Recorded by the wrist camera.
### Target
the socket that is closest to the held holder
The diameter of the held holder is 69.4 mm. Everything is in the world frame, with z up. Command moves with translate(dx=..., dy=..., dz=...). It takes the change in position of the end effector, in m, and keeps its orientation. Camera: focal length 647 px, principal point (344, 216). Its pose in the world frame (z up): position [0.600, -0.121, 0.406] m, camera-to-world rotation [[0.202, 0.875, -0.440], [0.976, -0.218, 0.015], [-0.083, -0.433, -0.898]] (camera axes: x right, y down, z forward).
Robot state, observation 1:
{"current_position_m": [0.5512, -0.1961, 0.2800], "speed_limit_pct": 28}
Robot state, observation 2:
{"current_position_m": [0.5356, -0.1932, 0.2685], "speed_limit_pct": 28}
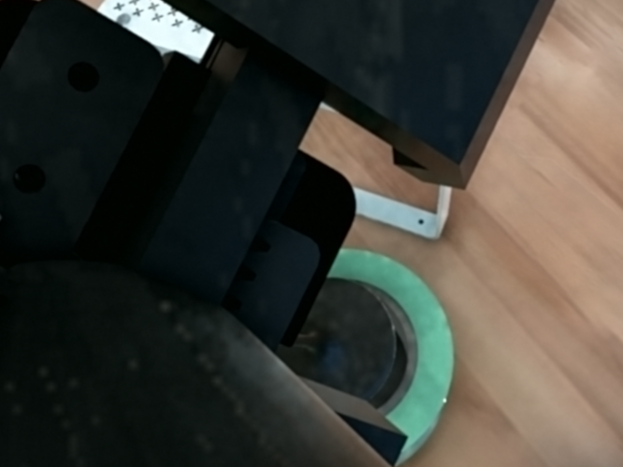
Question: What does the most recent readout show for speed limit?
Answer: 28%
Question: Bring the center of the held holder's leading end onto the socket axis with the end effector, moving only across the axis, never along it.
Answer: translate(dx=0.0018, dy=0.0039, dz=0.0000)
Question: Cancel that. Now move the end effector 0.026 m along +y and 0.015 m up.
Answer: translate(dx=0.0000, dy=0.0260, dz=0.0150)
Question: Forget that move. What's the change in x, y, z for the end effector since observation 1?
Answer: [-0.0156, 0.0029, -0.0115]
